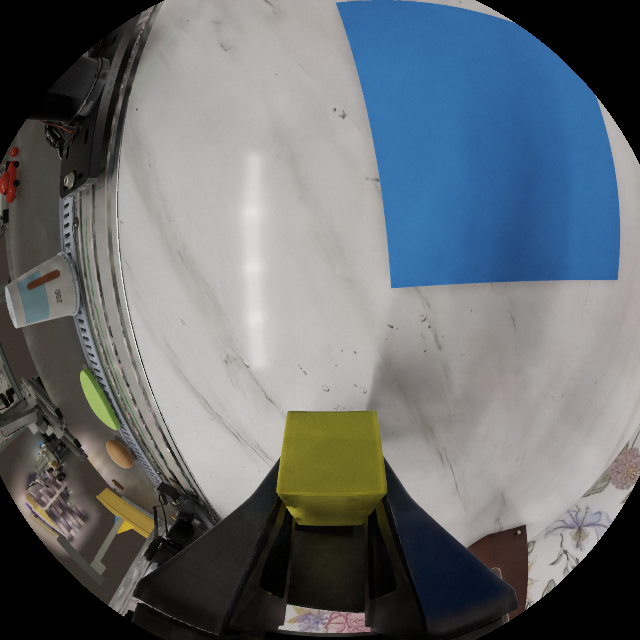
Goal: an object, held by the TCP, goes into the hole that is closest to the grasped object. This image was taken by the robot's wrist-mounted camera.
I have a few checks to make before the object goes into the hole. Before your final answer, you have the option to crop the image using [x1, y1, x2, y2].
[230, 390, 440, 600]
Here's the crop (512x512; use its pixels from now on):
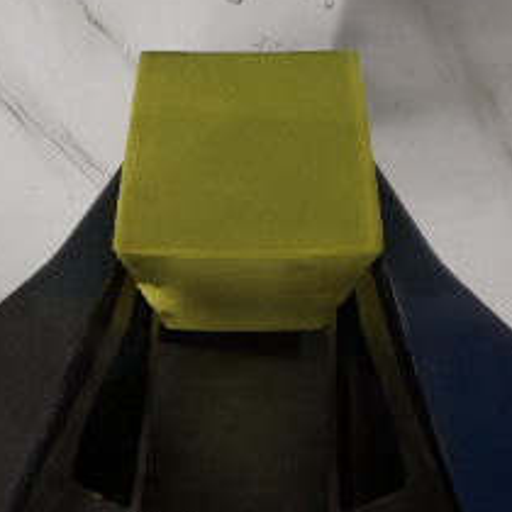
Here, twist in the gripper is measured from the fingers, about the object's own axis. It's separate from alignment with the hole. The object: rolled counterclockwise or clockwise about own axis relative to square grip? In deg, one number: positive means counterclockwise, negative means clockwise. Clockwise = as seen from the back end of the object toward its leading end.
0.7
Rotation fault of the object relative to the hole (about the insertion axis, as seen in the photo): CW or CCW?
CCW
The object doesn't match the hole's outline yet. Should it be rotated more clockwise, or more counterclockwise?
It should be rotated more clockwise.
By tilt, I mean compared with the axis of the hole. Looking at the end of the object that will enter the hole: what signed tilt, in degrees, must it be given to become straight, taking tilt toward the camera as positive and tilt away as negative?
12.4°
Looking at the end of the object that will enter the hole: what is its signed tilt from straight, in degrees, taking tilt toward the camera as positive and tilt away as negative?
-12.4°
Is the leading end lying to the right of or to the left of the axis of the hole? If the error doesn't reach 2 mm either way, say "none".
right
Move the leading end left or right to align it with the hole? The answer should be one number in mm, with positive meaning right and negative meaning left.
-2.9
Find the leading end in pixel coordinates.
[245, 265]
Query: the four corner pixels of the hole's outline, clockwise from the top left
[170, 217], [314, 231], [303, 358], [137, 337]
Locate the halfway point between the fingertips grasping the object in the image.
[247, 172]
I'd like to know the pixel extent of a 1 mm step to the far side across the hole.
3.9
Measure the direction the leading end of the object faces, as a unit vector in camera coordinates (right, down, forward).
[0.03, 0.84, 0.55]
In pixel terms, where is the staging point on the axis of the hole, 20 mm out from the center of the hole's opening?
[230, 242]
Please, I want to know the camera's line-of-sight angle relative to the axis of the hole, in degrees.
25.3
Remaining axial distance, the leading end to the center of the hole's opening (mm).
9.8 mm
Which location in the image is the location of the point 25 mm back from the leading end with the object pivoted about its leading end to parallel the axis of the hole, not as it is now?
[246, 200]
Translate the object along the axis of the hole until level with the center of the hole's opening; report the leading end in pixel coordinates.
[245, 284]
